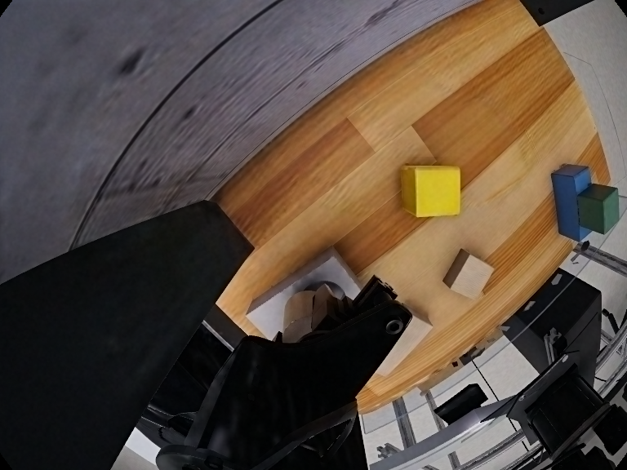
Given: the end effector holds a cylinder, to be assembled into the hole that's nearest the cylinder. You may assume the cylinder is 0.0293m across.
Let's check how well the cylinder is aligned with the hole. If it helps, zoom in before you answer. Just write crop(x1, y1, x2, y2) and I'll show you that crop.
crop(240, 240, 370, 370)
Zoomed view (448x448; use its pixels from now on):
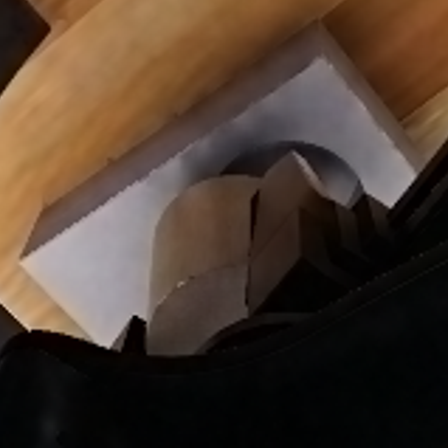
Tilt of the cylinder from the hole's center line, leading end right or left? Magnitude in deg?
left, 5°
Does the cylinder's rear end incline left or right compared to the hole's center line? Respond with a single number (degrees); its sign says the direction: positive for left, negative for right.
-5
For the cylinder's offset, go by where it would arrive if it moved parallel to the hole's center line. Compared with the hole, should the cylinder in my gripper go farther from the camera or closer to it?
It should go closer to the camera.
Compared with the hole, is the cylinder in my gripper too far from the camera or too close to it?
It's too far from the camera.
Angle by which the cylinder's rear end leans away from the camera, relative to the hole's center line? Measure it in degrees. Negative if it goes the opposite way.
-1
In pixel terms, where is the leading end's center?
(234, 246)
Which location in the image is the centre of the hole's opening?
(287, 212)
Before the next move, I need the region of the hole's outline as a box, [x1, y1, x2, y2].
[208, 141, 367, 278]
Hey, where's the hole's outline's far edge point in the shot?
(284, 278)
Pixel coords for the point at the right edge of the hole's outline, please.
(367, 213)
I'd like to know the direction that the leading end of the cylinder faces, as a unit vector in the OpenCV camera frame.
[-0.06, -0.24, 0.97]
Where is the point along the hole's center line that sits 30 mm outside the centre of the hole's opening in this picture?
(289, 303)
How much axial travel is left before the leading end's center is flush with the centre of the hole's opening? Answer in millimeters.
10 mm
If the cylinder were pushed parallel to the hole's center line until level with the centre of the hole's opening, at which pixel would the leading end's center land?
(236, 218)
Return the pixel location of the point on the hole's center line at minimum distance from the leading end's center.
(288, 240)
